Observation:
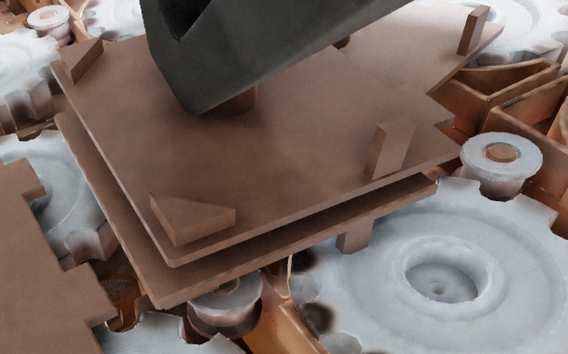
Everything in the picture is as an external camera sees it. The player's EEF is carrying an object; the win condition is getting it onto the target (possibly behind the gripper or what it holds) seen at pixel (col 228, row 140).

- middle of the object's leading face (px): (240, 106)
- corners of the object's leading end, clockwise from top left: (51, 72), (284, 1), (481, 149), (170, 271)
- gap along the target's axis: 5 mm
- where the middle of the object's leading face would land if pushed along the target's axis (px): (241, 133)
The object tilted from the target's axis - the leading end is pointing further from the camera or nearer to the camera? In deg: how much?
2° further
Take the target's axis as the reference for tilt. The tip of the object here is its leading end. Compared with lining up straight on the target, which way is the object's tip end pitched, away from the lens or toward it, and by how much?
Away from the lens, 2°
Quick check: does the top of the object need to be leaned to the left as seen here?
Yes.
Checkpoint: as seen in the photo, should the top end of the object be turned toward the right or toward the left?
left
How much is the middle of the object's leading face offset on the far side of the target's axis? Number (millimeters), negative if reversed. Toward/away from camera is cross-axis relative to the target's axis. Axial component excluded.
2
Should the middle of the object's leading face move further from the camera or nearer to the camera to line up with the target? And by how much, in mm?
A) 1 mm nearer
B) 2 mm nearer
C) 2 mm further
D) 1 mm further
B
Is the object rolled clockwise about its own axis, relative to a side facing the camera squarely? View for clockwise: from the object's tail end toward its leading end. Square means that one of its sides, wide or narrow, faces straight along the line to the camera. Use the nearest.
no
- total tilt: 4°
